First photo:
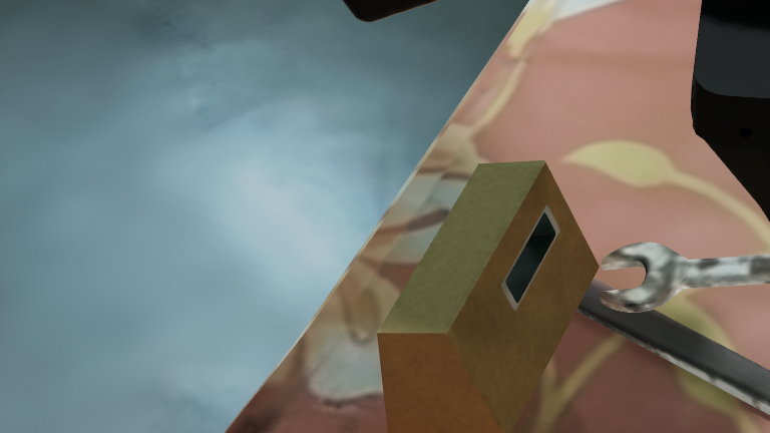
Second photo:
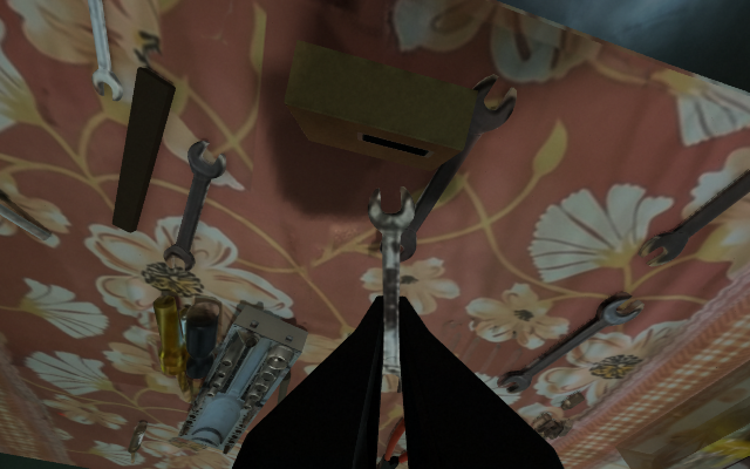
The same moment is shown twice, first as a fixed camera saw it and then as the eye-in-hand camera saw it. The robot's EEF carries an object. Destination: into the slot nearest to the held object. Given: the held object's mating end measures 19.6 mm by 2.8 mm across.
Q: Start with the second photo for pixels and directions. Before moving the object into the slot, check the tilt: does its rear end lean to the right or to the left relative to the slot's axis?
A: right
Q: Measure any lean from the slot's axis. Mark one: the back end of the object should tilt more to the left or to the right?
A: left
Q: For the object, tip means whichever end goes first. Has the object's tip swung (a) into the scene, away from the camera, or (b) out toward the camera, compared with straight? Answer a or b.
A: b
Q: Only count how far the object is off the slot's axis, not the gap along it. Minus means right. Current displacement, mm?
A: -2.1 mm
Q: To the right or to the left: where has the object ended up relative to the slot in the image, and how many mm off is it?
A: To the right, 2.1 mm
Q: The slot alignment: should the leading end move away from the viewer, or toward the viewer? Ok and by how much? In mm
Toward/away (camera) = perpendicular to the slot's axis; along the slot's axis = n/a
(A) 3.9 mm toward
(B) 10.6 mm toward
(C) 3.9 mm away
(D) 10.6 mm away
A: B
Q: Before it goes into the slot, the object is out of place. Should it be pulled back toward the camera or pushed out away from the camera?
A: Pulled back
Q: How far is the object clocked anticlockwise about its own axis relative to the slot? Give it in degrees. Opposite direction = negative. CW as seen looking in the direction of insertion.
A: 7
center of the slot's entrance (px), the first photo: (531, 257)
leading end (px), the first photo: (599, 279)
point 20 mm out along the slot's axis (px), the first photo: (604, 255)
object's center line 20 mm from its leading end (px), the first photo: (684, 274)
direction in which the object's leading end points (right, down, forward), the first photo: [-0.94, 0.07, 0.33]
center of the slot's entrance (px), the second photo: (394, 145)
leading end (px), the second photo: (391, 186)
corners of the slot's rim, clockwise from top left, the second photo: (362, 133), (429, 151), (424, 156), (362, 140)
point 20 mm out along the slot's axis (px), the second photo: (382, 199)
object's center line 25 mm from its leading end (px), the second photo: (390, 245)
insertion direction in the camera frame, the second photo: [0.23, -0.97, -0.05]
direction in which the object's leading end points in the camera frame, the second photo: [-0.01, -0.97, -0.23]
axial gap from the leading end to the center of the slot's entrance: 13.0 mm
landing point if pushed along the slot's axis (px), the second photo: (398, 155)
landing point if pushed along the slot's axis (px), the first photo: (553, 280)
